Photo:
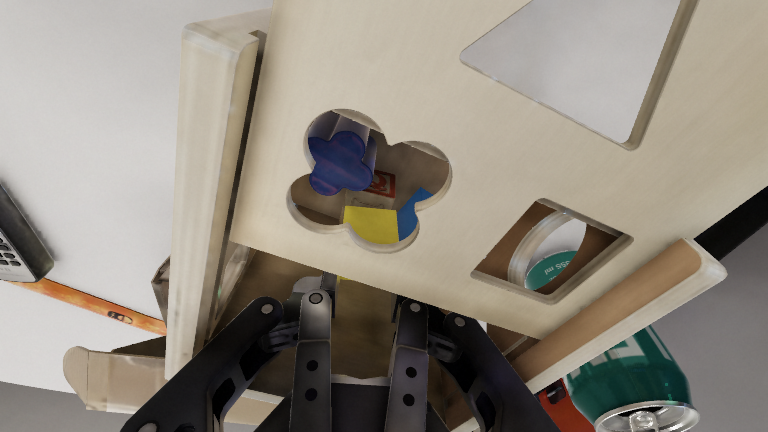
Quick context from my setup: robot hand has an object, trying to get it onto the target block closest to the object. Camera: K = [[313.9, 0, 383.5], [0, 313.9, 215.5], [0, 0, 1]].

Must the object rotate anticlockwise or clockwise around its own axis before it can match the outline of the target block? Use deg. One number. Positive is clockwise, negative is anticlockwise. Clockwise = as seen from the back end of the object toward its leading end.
6.8
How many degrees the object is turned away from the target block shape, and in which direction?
6.8° counterclockwise
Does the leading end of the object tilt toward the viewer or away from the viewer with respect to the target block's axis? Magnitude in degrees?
2.4° toward
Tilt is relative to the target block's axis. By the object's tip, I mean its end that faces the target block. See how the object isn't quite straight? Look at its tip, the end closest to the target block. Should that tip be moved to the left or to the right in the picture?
Right
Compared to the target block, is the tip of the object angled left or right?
Left.
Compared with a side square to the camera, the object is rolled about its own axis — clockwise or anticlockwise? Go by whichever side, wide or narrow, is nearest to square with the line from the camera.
Clockwise
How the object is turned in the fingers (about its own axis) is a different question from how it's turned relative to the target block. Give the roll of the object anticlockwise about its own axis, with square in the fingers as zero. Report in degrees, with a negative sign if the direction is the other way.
-1.5
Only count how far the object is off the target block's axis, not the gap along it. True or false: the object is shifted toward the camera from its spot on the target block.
False
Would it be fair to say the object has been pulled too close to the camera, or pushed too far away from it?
pushed
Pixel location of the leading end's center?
(368, 226)
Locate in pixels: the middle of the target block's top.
(365, 212)
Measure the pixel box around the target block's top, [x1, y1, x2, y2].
[338, 186, 395, 235]
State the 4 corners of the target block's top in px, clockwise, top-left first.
(347, 186), (395, 198), (382, 235), (338, 225)
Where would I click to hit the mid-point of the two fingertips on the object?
(367, 252)
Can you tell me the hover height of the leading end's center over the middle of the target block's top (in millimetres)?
9.6
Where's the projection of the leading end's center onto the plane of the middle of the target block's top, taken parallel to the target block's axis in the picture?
(369, 217)
